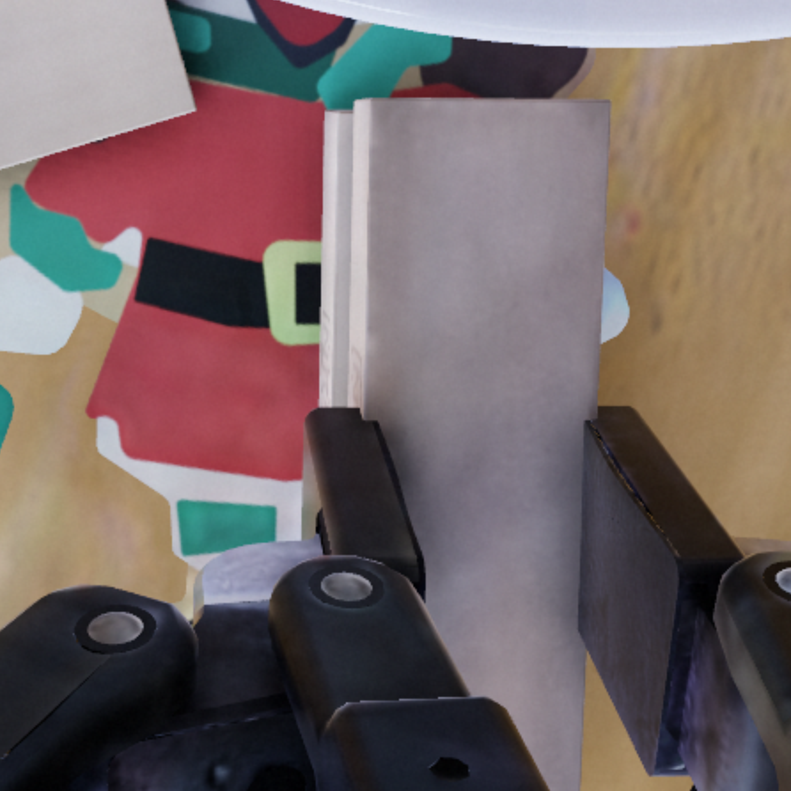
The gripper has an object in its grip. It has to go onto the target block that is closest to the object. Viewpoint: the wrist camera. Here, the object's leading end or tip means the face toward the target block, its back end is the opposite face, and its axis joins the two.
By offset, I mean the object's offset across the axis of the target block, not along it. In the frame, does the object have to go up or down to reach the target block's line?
It has to go down in the frame.
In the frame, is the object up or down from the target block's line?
It's up from the line in the frame.
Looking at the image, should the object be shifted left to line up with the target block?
No
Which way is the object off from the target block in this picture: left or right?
left
